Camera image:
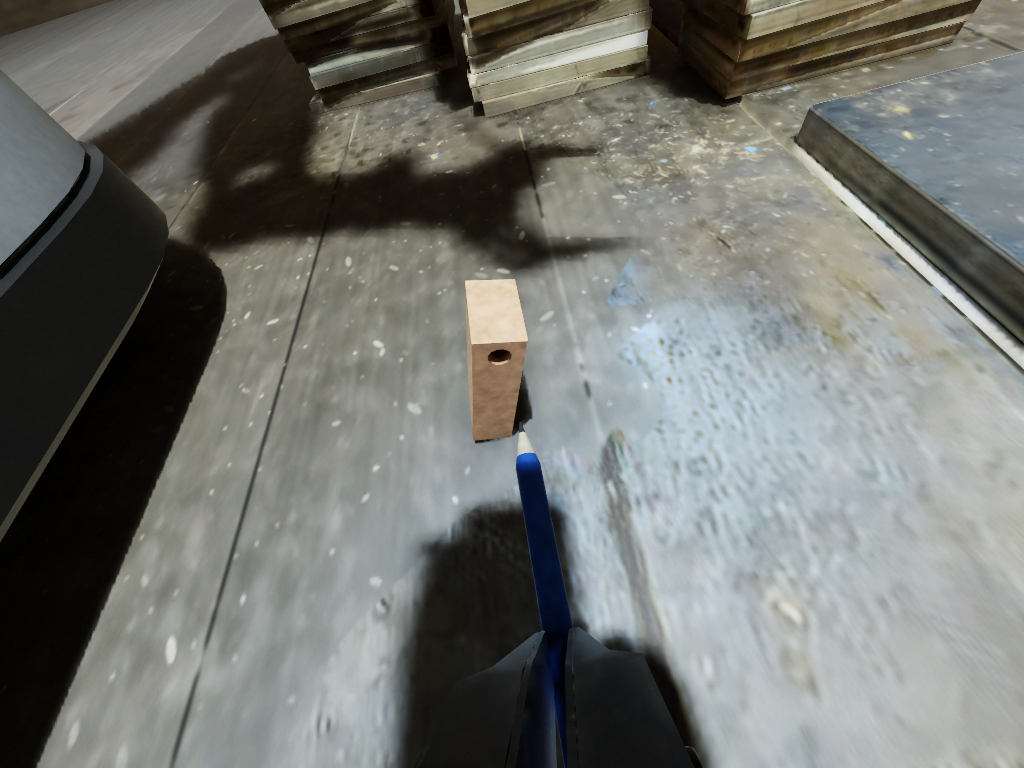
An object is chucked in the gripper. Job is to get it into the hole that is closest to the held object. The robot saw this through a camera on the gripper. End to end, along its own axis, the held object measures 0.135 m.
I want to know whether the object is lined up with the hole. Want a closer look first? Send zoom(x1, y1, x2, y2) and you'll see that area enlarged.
zoom(400, 320, 610, 530)
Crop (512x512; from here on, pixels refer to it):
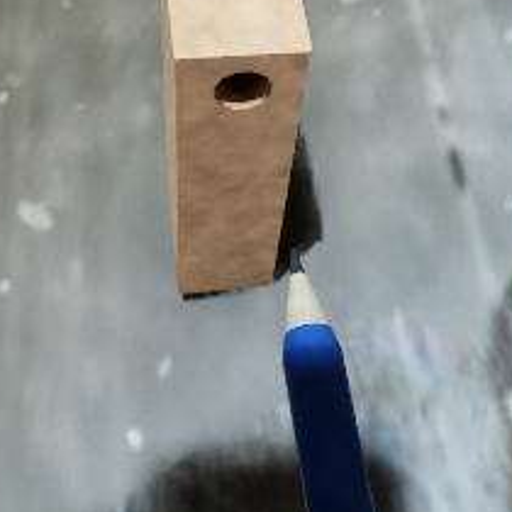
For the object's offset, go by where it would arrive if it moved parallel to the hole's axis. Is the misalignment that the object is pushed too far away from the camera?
Yes
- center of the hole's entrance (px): (243, 90)
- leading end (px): (292, 249)
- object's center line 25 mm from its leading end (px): (326, 435)
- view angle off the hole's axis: 52°
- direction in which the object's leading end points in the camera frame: [-0.15, -0.82, 0.55]
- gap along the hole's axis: 24.1 mm
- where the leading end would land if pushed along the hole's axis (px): (268, 106)
